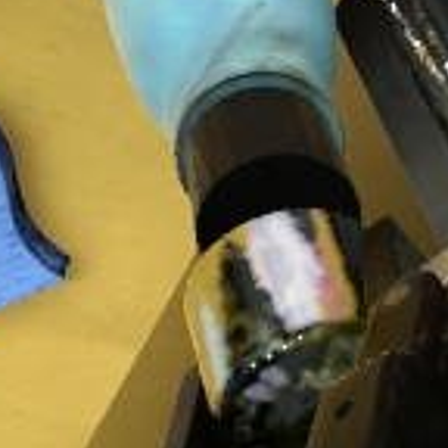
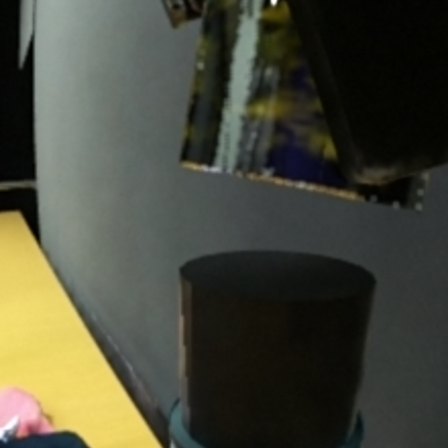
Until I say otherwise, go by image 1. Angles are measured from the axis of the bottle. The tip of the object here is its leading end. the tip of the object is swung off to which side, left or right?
left

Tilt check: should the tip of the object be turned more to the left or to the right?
right

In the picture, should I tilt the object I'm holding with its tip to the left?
No

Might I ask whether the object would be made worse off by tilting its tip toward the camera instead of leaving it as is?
Yes

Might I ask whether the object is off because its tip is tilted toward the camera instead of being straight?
Yes

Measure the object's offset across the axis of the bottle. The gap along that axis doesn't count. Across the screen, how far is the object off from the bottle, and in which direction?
2 mm to the left

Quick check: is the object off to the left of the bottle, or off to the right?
It's off to the left.

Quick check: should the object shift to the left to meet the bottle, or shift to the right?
It should shift to the right.

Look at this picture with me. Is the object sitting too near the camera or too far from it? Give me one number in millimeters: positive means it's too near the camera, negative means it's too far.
-4 mm

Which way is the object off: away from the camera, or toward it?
away

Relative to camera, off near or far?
Far
